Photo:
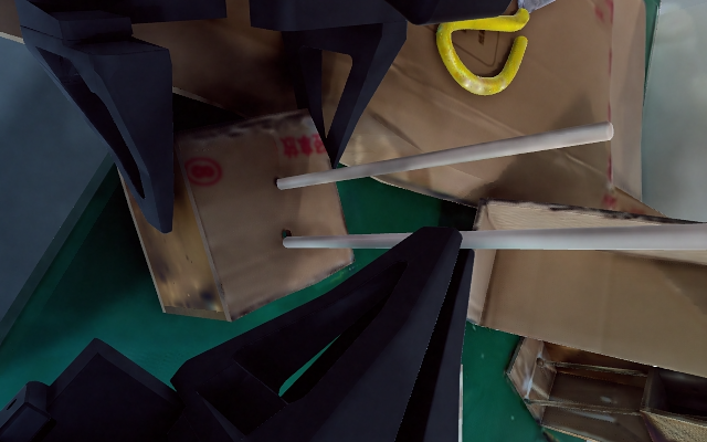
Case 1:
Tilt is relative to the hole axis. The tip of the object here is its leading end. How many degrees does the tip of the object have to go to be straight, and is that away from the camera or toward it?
7°, toward the camera

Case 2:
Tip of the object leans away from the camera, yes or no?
Yes

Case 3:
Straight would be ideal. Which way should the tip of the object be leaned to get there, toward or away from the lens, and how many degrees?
Toward the lens, 7°

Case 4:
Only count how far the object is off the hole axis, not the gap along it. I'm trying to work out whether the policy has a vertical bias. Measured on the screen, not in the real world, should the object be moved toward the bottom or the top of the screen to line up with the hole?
Top

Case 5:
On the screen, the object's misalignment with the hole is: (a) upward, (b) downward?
(b) downward

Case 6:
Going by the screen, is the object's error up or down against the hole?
The error is down on the screen.
